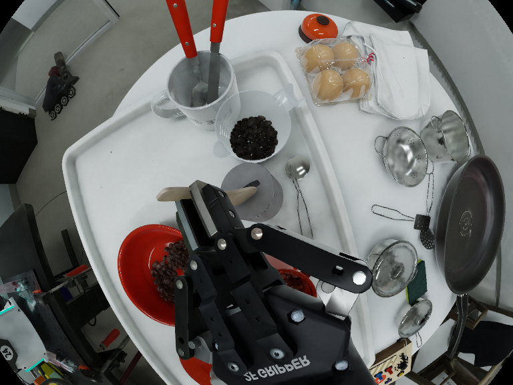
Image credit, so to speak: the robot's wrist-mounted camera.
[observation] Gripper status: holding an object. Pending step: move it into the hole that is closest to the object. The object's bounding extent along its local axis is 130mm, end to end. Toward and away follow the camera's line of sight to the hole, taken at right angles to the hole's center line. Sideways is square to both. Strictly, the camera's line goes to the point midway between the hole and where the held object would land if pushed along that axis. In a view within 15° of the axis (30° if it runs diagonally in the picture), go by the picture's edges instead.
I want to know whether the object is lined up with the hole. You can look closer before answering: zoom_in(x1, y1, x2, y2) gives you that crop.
zoom_in(210, 160, 310, 260)
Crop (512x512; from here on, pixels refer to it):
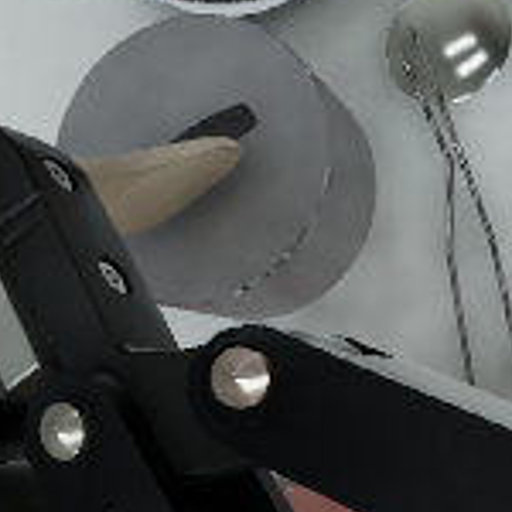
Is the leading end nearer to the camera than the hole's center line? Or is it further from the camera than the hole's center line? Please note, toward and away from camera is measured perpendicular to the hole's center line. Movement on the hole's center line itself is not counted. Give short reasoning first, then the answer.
Leading end at (203, 186), hole at (183, 155)
Gap along the axis ≈ 0.8 mm
Pushed straight in, it lands at (204, 187)
Its miss has a component of 32.8 px nearer to the camera
Scale that way ≈ 4.28 px/mm
Offset = 32.8 / 4.28 = 7.7 mm
=> nearer
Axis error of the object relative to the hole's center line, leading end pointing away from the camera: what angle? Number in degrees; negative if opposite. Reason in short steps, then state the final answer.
Leading end at (203, 186)
30 mm back along its center line: (143, 185)
If it were straight, that would be at (144, 157)
The difference has a component of 10.9 px nearer to the camera
At about 4.83 px/mm, that's 10.9 / 4.83 = 2.3 mm
Its tail end leans asin(2.3 / 30) = 4° that way, so its leading end points further from the camera
=> 4
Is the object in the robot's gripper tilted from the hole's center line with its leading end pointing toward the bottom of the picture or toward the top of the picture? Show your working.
Leading end at (203, 186)
30 mm back along its center line: (143, 185)
If it were straight, that would be at (144, 157)
The difference has a component of 25.2 px toward the bottom of the picture
At about 5.44 px/mm, that's 25.2 / 5.44 = 4.6 mm
Its tail end leans asin(4.6 / 30) = 9° that way, so its leading end points toward the top of the picture
=> up
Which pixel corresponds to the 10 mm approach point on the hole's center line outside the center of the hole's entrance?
(165, 145)
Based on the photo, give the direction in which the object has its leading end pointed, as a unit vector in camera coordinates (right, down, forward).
[0.34, 0.03, 0.94]
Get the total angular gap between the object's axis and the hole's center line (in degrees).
10°
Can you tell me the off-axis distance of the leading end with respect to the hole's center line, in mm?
8.6 mm
